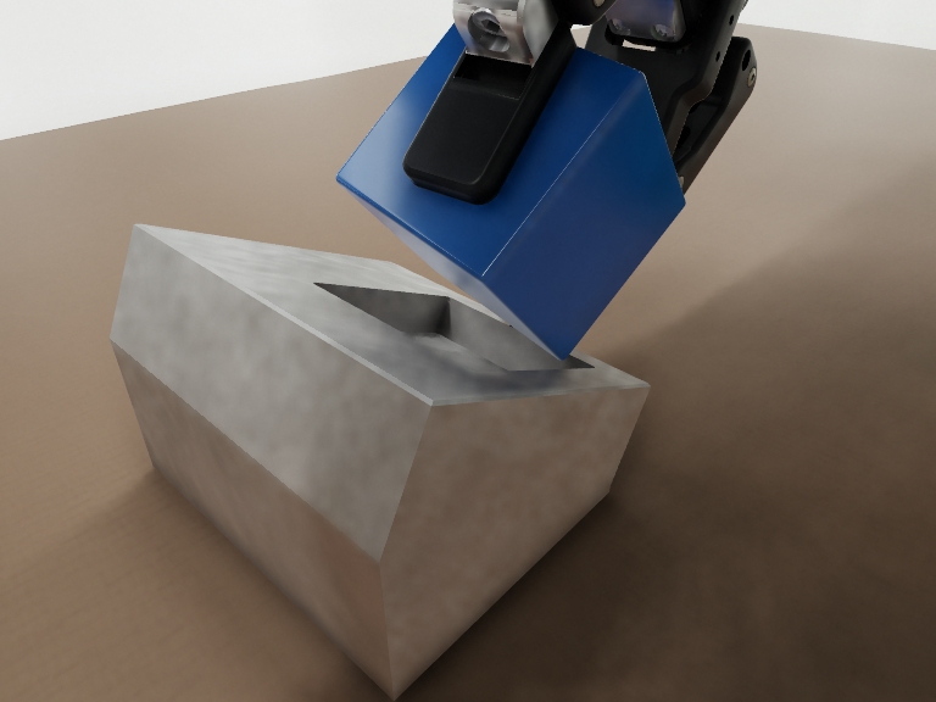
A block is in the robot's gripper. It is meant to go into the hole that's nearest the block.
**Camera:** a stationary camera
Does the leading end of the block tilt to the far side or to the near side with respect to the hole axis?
near side
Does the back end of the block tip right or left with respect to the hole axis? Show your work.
Leading end at [452, 275]
30 mm back along its center line: [532, 172]
If it were straight, that would be at [494, 146]
The difference has a component of 44.5 px right
At about 4.44 px/mm, that's 44.5 / 4.44 = 10.0 mm
Its back end leans asin(10.0 / 30) = 19° that way, so its leading end points left
Final answer: right
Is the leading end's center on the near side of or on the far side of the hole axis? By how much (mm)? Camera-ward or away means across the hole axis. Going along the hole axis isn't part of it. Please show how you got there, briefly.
Leading end at [452, 275], hole at [458, 326]
Gap along the axis ≈ 13.1 mm
Pushed straight in, it lands at [435, 327]
Its miss has a component of 8.6 px to the near side
Scale that way ≈ 0.86 px/mm
Offset = 8.6 / 0.86 = 10.0 mm
Final answer: near side, 10.0 mm
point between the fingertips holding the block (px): [488, 259]
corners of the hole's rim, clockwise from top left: [309, 281], [448, 296], [597, 368], [474, 372]
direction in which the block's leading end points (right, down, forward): [-0.61, 0.79, 0.01]
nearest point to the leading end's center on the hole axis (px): [475, 276]
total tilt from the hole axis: 23 degrees
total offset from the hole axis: 11.3 mm
